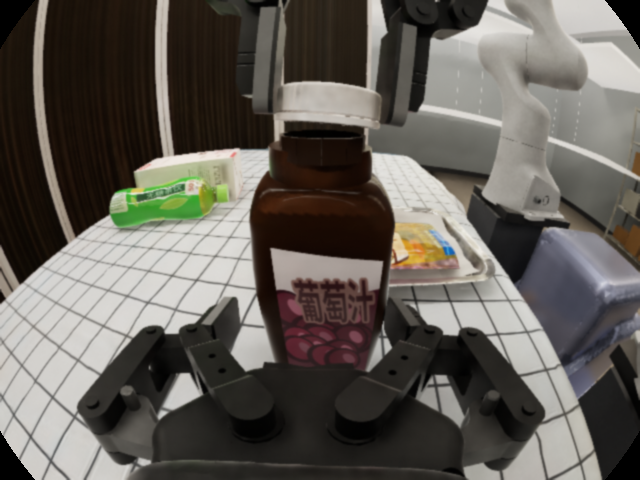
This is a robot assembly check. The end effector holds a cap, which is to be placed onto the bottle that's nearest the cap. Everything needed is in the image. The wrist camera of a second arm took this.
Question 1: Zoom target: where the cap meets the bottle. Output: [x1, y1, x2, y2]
[250, 0, 440, 190]
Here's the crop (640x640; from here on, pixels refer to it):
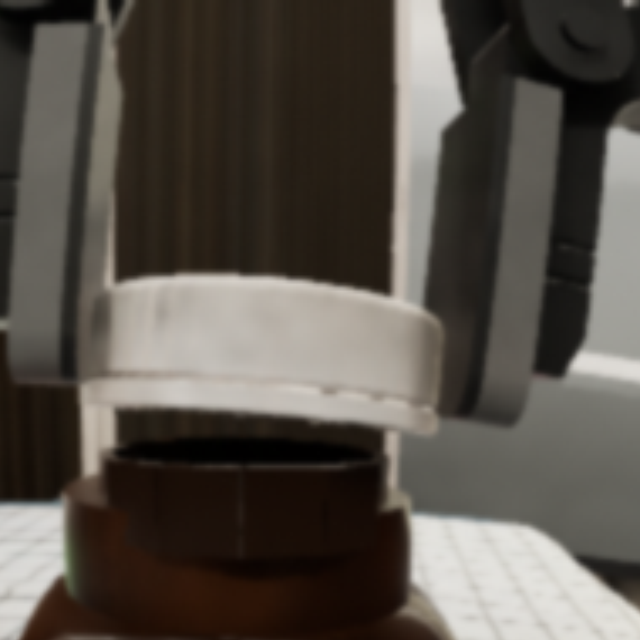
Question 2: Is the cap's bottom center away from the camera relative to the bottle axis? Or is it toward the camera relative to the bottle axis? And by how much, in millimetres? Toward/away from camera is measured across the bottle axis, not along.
Unclear from this view: somewhere between 5.0 mm toward and 10.0 mm away. A closer look or another angle would help.
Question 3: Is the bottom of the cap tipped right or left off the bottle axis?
left
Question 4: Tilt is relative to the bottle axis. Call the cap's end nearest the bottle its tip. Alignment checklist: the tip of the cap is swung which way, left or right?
left
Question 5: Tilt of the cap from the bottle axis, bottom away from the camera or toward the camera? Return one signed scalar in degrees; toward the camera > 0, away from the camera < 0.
5
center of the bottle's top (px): [243, 449]
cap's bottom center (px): [259, 415]
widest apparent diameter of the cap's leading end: 353 px
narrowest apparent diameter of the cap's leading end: 8 px
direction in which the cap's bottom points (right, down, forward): [-0.08, 0.90, 0.43]
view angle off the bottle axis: 84°
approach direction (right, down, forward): [-0.01, 0.87, 0.50]
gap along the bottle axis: 4.1 mm
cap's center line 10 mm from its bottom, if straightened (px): [261, 327]
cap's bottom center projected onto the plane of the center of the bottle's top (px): [259, 451]
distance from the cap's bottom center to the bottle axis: 2.4 mm
